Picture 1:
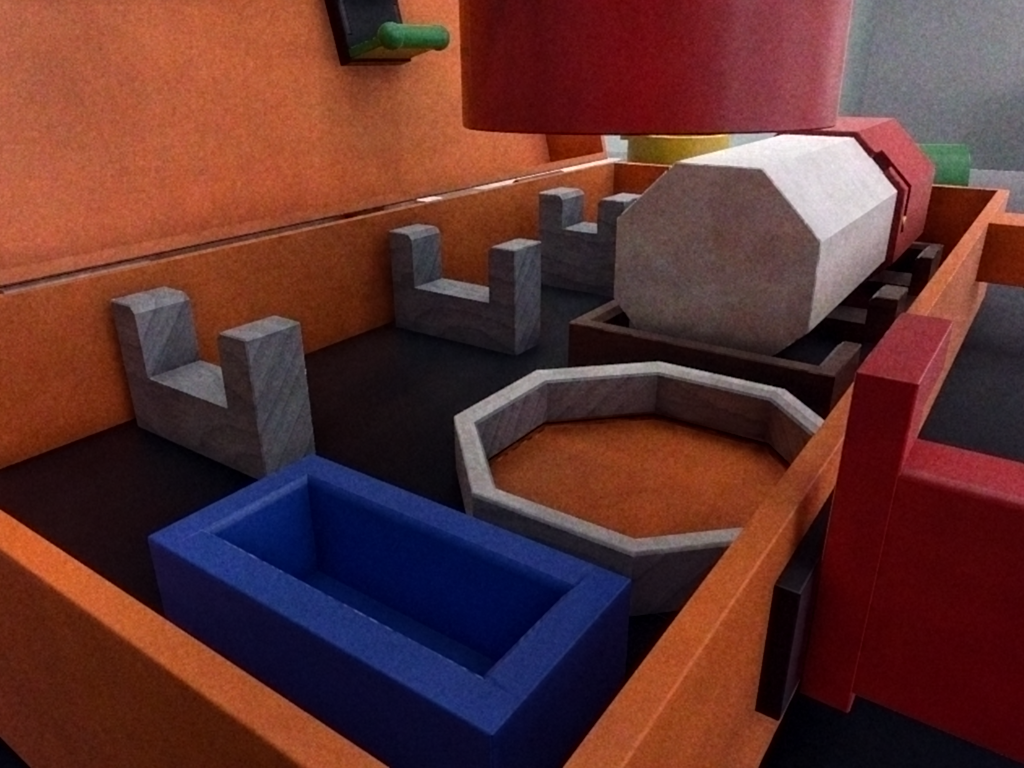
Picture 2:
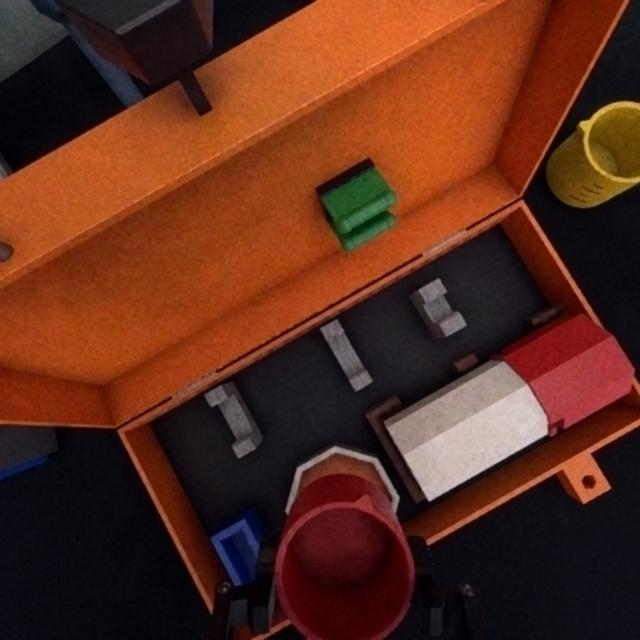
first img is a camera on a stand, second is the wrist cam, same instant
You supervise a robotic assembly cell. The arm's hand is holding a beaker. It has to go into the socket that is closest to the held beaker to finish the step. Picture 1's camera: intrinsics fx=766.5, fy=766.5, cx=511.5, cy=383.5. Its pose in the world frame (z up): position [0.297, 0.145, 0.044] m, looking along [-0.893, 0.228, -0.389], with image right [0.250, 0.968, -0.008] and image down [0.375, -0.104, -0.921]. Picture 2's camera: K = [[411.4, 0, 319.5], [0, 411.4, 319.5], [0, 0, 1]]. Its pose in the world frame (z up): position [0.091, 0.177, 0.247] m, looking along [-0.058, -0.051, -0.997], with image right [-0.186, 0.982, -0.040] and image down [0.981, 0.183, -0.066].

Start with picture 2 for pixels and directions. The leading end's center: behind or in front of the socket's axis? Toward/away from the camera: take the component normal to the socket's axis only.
in front
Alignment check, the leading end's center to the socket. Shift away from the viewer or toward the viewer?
away
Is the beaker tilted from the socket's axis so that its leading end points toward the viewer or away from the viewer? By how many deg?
1.7° away
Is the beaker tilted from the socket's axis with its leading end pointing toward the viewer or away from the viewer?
away
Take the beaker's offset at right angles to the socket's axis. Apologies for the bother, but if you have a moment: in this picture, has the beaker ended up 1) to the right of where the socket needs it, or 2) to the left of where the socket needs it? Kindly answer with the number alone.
2
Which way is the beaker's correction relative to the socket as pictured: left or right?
Right
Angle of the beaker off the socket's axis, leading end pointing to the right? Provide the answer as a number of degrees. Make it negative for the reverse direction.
-0.7
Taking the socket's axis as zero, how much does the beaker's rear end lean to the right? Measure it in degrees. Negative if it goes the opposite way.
0.7
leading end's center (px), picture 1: (642, 126)
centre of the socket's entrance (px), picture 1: (650, 433)
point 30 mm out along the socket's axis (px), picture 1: (661, 265)
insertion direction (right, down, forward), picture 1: [0.01, 0.92, 0.39]
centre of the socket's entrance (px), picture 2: (342, 504)
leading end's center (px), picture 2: (341, 530)
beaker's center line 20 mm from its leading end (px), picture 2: (342, 549)
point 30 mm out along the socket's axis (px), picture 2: (343, 525)
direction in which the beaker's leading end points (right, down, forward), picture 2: [0.03, 0.10, 1.00]
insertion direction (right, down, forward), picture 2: [0.04, 0.07, 1.00]
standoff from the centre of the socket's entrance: 51 mm
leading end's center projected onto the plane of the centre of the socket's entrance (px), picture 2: (340, 494)
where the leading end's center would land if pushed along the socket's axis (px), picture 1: (626, 421)
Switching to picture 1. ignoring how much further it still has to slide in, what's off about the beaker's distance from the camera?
it's too far
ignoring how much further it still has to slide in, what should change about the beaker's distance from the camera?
make it closer
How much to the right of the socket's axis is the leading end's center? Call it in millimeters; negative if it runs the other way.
-4
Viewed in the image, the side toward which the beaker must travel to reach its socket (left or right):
Right
